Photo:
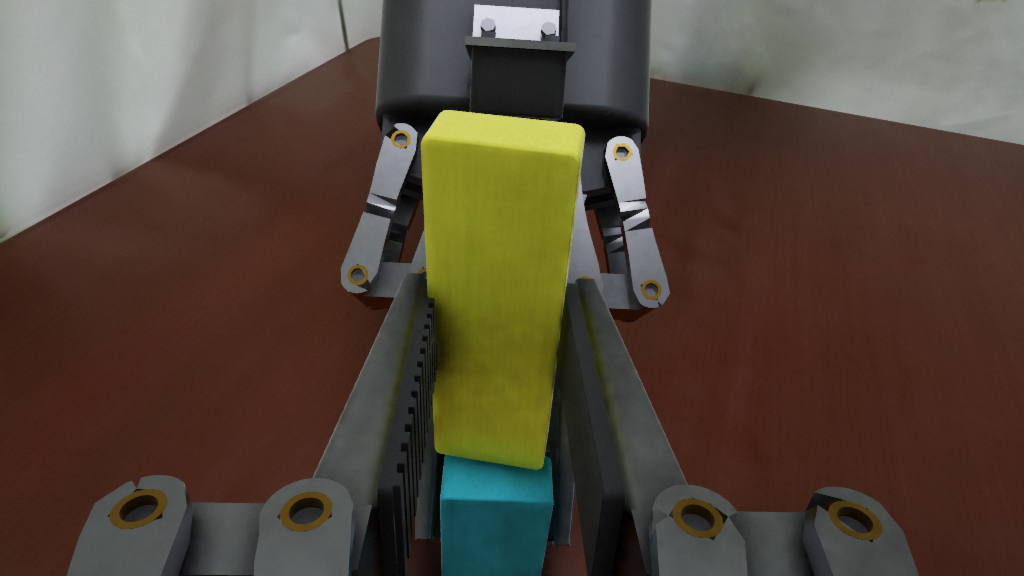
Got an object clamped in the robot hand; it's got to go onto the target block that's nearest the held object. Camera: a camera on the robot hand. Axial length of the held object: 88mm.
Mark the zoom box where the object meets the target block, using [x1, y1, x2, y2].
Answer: [160, 60, 670, 570]
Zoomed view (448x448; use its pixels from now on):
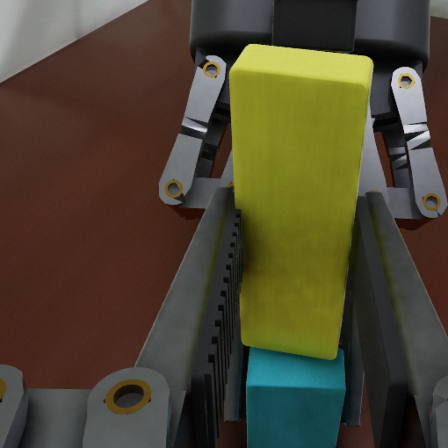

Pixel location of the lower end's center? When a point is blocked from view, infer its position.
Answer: (292, 336)

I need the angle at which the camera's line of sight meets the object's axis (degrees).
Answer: 39

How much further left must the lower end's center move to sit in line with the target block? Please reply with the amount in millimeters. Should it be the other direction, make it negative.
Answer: -1.8

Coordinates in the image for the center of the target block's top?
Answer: (296, 365)

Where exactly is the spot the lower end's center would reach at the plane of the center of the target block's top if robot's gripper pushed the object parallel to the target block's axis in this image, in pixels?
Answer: (292, 337)

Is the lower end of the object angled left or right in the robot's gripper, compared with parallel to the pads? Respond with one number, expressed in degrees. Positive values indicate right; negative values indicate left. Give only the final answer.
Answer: 0

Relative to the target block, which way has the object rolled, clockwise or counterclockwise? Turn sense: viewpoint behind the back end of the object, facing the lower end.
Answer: Clockwise

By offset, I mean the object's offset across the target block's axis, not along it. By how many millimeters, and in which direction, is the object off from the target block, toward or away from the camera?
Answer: 9.6 mm away from the camera

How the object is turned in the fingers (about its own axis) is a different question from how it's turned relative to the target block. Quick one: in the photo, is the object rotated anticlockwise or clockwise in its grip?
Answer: It's rotated clockwise in its grip.

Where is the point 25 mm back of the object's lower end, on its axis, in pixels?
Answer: (294, 278)

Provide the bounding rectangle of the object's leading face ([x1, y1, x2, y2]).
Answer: [241, 312, 340, 362]

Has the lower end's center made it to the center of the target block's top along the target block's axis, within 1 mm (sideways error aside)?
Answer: Yes

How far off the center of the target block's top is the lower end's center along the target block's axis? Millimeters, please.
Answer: 0.7 mm

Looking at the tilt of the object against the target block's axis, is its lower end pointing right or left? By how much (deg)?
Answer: 1 degree right

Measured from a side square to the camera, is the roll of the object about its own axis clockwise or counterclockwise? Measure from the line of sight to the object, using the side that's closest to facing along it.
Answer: Clockwise

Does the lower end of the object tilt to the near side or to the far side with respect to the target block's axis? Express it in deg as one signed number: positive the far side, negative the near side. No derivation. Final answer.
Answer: -2

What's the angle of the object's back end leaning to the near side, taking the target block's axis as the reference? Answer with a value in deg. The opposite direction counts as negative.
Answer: -2
